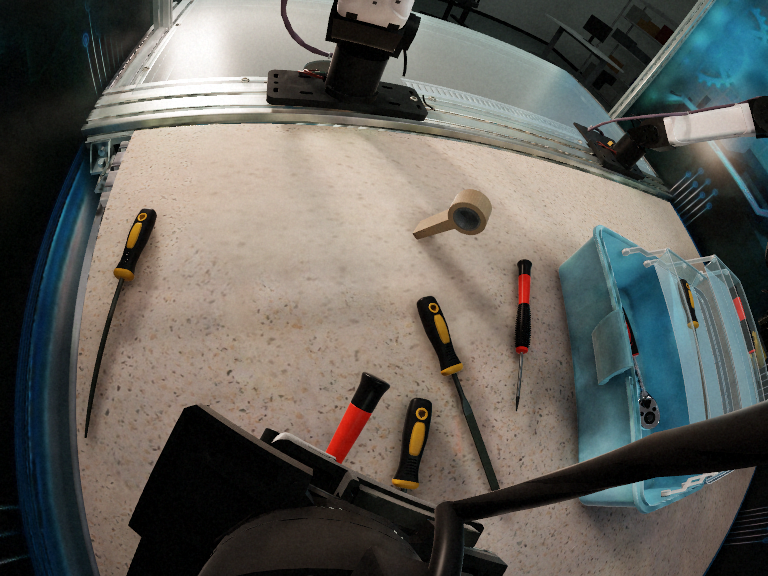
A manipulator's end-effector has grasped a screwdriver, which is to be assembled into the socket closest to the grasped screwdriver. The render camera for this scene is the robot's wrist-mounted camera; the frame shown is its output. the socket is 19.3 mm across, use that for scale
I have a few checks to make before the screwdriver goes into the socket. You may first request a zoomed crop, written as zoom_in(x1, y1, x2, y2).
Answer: zoom_in(140, 20, 610, 490)
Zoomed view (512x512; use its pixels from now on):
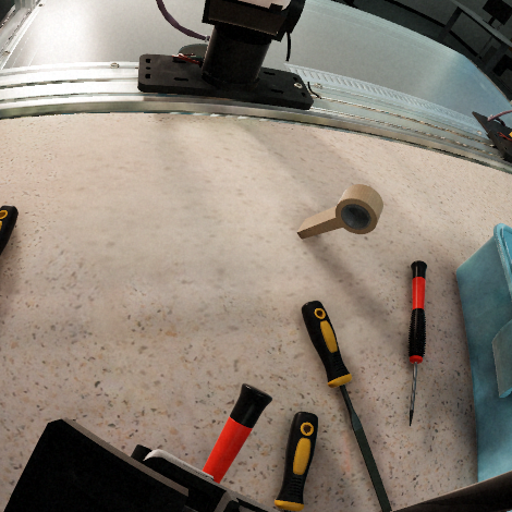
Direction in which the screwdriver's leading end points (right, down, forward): [0.46, -0.87, 0.19]
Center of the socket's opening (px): (355,217)
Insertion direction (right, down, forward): [0.44, -0.71, 0.55]
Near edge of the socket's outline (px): (360,207)

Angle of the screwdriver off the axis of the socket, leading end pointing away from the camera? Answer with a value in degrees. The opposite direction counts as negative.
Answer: -23

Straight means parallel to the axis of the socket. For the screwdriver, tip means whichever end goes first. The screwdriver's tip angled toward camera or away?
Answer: toward

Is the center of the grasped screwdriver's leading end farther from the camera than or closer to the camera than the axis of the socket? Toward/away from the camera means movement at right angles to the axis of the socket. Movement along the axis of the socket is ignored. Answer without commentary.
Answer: Closer

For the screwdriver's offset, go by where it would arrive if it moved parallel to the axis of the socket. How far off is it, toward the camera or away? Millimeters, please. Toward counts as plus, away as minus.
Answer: +11.4 mm
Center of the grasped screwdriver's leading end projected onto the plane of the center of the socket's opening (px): (356,203)
